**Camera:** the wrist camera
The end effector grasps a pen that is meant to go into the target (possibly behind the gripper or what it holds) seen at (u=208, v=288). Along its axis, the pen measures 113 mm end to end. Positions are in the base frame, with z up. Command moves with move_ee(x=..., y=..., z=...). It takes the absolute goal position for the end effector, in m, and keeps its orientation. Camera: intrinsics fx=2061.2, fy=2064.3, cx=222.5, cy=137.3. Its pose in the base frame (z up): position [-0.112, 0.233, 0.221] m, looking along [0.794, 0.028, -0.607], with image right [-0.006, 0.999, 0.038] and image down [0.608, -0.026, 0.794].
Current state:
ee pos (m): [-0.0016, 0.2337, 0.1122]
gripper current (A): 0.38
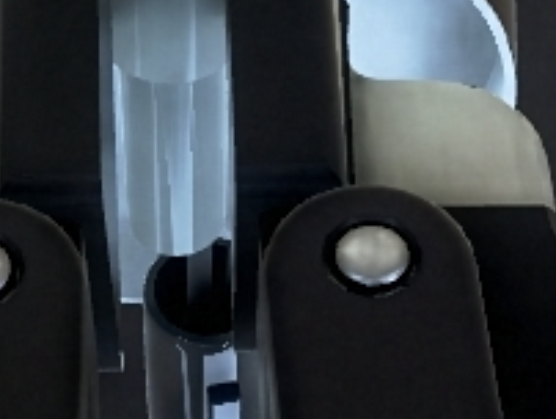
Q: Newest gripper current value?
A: 0.38 A
